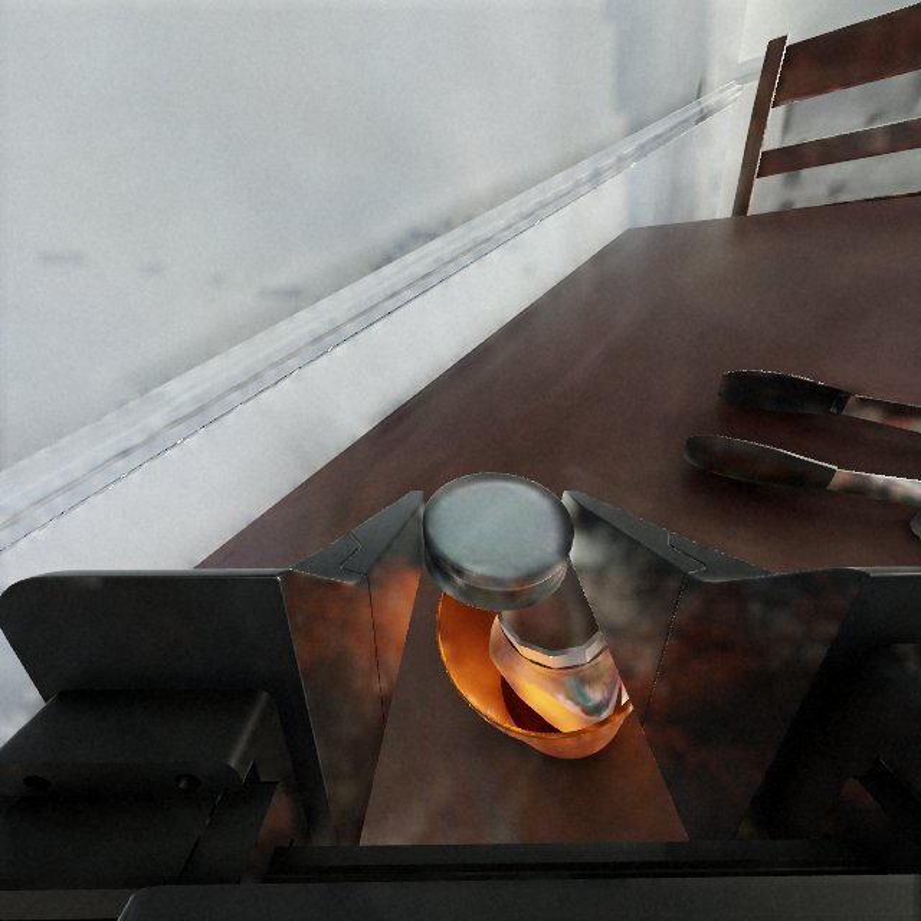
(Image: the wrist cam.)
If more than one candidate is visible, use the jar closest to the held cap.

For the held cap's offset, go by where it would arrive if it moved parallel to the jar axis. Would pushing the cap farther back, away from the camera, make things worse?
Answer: Yes

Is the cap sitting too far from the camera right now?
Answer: Yes

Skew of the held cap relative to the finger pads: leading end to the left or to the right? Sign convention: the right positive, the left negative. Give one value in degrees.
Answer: -0.6

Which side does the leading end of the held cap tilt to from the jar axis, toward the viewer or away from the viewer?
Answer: toward

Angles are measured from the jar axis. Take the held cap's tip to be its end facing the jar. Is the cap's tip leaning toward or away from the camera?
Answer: It's leaning toward the camera.

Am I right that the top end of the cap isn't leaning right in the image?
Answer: No

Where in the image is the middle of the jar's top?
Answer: (551, 593)

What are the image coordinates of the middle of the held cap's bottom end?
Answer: (494, 547)

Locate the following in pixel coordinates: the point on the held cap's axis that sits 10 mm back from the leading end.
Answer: (496, 522)

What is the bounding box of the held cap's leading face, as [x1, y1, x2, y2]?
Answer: [423, 501, 567, 612]

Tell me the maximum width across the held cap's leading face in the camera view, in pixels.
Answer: 145 px

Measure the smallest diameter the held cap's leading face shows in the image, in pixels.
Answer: 110 px

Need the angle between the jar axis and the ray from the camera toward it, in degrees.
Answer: 27.1°

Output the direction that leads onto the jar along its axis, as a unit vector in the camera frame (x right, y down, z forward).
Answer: [0.27, 0.72, 0.64]

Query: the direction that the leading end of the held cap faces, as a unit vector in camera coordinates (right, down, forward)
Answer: [-0.01, 0.83, 0.56]

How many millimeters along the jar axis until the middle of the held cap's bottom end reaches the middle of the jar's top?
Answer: 18 mm

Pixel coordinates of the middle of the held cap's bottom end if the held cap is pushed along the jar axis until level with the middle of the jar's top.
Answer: (505, 578)

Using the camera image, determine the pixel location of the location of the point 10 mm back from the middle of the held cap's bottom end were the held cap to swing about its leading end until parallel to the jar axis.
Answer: (486, 527)
